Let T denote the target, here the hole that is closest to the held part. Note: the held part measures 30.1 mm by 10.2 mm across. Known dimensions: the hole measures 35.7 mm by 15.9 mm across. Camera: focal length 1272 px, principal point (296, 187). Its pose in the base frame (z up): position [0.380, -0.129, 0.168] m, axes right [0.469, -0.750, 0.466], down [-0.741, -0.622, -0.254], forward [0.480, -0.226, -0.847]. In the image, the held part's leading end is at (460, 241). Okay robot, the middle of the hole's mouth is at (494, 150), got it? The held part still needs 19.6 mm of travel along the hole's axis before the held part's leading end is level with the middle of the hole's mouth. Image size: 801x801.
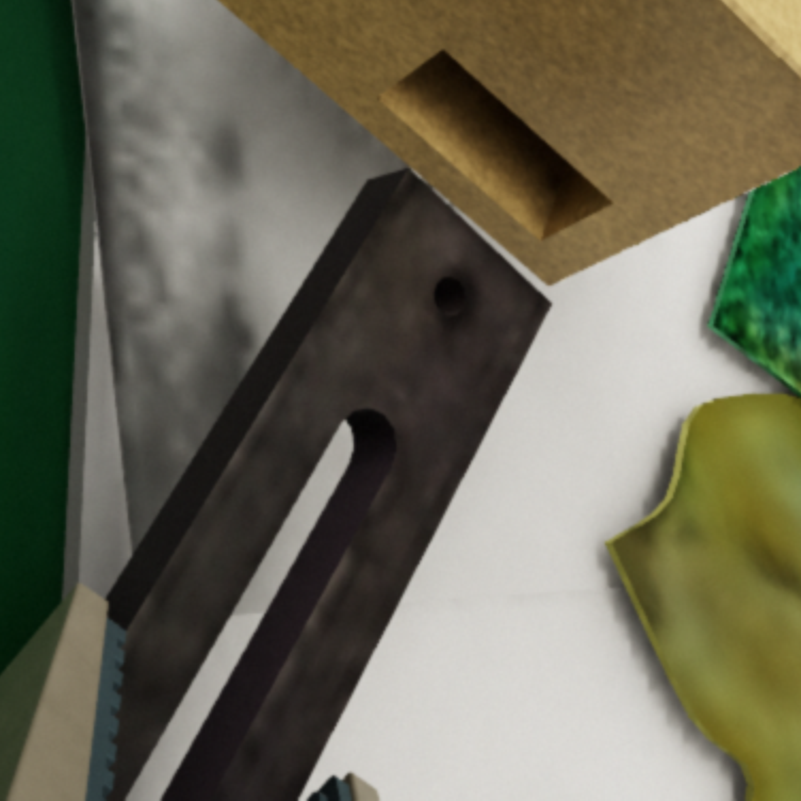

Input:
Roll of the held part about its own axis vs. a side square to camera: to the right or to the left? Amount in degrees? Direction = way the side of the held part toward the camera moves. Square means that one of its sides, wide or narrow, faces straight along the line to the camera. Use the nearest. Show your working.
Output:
Across its leading end, its midline runs from (387, 173) to (529, 306)
Square to the camera, that would run from (368, 190) to (554, 294)
So it's rolled about 28° to the right
=> Right, 28 deg

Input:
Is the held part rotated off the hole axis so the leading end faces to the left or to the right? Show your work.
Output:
Leading end at (460, 241)
50 mm back along its center line: (284, 551)
If it were straight, that would be at (338, 542)
The difference has a component of 47.7 px to the left
At about 8.34 px/mm, that's 47.7 / 8.34 = 5.7 mm
Its rear end leans asin(5.7 / 50) = 7° that way, so its leading end points to the right
=> Right

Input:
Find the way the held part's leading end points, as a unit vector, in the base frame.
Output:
[1.00, 0.00, 0.05]

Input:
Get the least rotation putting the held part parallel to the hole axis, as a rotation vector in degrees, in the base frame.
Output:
[0, 15, 0]

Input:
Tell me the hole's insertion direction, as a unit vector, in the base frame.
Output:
[0.98, 0.00, -0.20]

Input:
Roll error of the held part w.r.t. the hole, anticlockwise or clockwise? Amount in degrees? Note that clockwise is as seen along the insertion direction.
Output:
Clockwise, 5 deg

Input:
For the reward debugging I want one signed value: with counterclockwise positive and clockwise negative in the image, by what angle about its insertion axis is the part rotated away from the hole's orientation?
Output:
-5°

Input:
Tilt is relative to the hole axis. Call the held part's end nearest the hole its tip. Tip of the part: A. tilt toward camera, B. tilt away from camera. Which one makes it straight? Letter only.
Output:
B

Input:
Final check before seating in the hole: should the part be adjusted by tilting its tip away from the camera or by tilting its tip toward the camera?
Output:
It should be adjusted by tilting its tip 13° away from the camera.
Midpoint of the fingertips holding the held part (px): (176, 765)
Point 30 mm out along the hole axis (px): (435, 294)
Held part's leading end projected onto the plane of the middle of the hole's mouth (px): (496, 150)
